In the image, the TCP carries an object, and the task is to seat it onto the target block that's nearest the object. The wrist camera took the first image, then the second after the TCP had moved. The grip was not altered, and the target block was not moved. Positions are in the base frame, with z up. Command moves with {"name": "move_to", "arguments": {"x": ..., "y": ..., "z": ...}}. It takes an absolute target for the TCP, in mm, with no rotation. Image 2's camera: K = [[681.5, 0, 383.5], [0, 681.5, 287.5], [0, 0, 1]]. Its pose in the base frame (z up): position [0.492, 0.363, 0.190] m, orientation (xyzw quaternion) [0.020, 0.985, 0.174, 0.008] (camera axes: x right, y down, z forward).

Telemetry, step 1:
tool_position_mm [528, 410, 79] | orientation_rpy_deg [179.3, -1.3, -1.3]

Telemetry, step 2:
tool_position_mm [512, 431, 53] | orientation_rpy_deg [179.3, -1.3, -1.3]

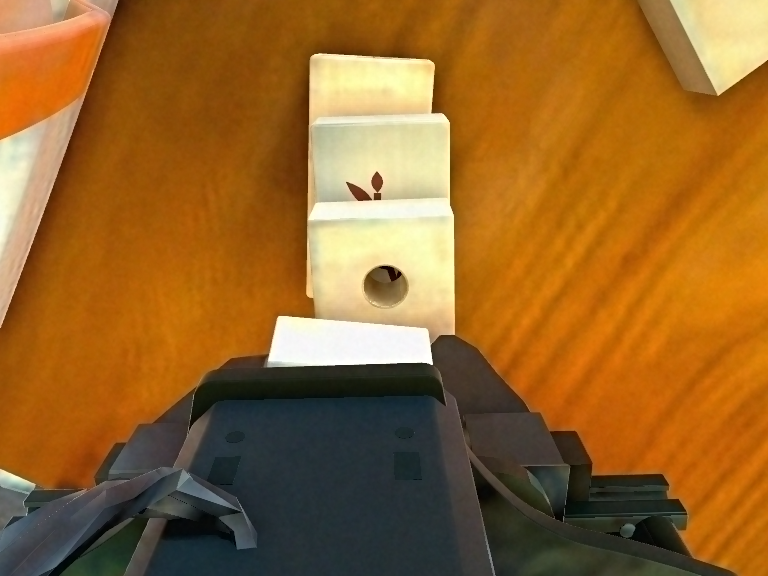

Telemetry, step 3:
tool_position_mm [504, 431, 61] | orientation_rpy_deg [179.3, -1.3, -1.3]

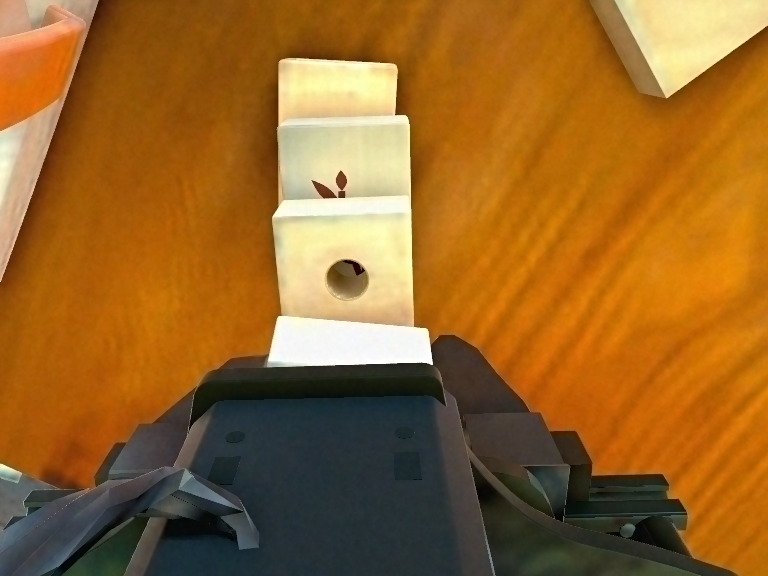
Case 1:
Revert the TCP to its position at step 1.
{"name": "move_to", "arguments": {"x": 528, "y": 410, "z": 79}}

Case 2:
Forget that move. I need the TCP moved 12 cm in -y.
{"name": "move_to", "arguments": {"x": 504, "y": 311, "z": 61}}
